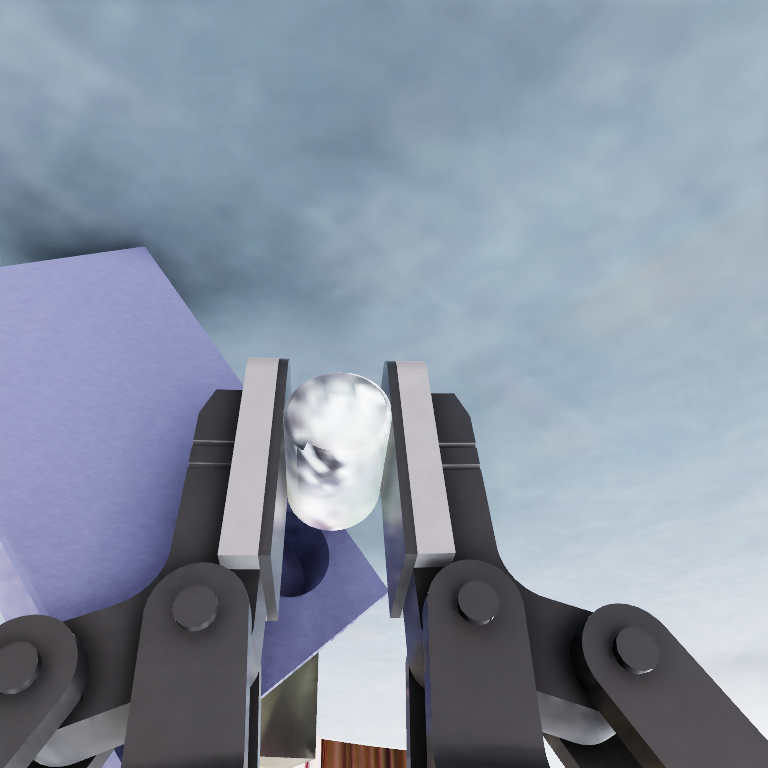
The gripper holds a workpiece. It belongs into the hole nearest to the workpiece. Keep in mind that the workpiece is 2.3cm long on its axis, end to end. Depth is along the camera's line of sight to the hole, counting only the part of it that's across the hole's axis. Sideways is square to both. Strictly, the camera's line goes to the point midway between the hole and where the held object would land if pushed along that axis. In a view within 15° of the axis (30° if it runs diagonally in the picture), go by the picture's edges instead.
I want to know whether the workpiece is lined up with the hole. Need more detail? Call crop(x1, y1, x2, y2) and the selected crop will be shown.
crop(190, 390, 490, 690)
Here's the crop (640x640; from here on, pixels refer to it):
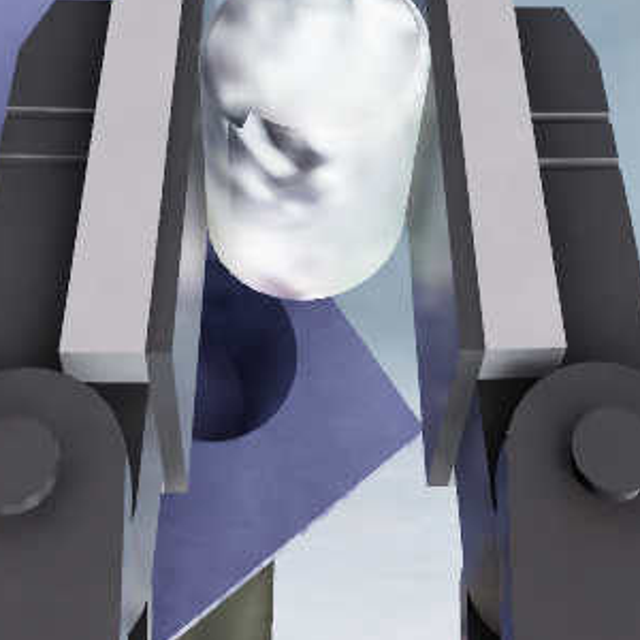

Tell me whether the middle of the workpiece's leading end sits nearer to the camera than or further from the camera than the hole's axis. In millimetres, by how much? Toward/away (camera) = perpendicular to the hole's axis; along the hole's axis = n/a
further, 2 mm

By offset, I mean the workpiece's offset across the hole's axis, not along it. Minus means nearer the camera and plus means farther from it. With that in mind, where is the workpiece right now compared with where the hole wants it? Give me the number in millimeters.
+2 mm

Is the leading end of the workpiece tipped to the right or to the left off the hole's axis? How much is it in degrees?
right, 18.9 degrees

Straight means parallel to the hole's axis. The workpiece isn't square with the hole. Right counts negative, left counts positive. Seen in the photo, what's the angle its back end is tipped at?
18.9°

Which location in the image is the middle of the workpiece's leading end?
(307, 212)

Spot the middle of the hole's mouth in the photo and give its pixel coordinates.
(208, 346)

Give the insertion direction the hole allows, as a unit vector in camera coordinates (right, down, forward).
[-0.47, 0.57, 0.67]

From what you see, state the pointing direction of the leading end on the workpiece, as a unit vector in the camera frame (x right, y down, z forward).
[-0.10, 0.65, 0.75]

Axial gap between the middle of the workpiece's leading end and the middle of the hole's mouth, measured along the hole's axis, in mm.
22 mm

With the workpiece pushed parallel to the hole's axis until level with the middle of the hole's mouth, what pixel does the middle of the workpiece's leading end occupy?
(210, 317)

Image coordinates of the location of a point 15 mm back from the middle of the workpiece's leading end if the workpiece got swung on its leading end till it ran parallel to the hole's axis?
(388, 122)

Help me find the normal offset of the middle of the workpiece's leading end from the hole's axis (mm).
3 mm
